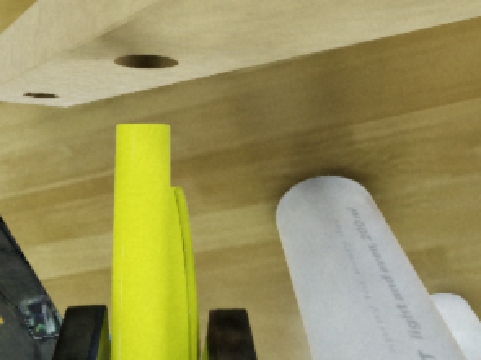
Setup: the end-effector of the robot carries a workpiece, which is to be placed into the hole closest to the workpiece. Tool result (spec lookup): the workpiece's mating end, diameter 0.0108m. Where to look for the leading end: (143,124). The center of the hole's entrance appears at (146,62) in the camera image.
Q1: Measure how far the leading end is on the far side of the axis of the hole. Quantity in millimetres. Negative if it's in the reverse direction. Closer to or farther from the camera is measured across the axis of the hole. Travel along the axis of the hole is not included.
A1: -4.8
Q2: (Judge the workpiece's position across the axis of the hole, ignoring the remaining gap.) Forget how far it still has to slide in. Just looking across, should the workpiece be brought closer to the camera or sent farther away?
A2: farther away
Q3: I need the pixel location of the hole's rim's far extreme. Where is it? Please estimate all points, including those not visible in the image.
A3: (145,68)
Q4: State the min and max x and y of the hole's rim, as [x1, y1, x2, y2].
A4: [113, 54, 178, 68]
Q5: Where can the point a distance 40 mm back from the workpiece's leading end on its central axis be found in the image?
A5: (141,338)
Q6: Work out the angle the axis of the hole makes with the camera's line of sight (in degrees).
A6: 77.5 deg
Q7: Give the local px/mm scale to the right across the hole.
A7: 4.6
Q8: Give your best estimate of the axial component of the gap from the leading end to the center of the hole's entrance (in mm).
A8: 13.8 mm
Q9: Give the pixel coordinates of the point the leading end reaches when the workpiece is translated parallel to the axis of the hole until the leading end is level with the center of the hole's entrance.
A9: (145,57)
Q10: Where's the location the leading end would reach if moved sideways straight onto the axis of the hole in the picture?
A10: (144,126)
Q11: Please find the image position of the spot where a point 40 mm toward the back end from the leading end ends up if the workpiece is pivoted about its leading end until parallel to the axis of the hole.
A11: (136,339)
